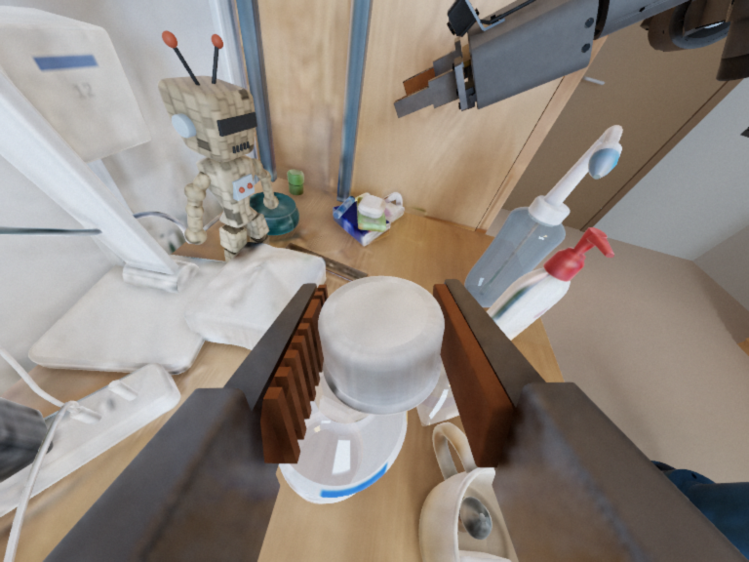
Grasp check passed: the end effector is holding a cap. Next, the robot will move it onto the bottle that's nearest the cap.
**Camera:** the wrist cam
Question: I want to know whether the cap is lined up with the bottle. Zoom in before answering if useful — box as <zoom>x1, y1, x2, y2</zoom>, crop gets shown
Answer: <zoom>260, 270, 480, 490</zoom>
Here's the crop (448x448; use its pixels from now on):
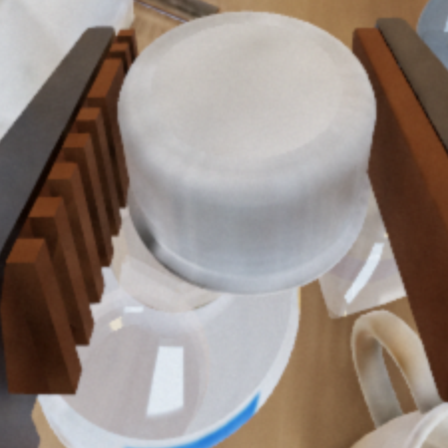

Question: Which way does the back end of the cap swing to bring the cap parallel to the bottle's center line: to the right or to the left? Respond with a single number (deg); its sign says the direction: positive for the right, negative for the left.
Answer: +15

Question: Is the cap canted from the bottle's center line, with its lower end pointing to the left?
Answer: no

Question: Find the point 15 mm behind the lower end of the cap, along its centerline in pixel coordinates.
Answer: (245, 93)

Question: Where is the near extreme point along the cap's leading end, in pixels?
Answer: (203, 291)

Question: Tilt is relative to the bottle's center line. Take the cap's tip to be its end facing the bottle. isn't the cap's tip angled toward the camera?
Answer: yes

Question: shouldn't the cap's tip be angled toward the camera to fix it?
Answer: no

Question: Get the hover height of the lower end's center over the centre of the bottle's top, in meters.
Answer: 0.0180 m

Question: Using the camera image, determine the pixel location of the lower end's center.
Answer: (246, 175)

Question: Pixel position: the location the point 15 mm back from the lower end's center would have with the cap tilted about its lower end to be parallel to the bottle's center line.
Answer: (276, 114)

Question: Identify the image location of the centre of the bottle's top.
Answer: (186, 207)

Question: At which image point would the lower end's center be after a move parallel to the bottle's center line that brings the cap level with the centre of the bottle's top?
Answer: (222, 226)

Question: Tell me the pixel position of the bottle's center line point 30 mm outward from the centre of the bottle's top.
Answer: (218, 103)

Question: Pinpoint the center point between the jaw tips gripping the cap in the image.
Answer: (245, 73)

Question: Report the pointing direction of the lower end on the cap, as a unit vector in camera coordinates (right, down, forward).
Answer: [0.02, 0.80, 0.61]

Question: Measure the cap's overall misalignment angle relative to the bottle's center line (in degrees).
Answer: 16°
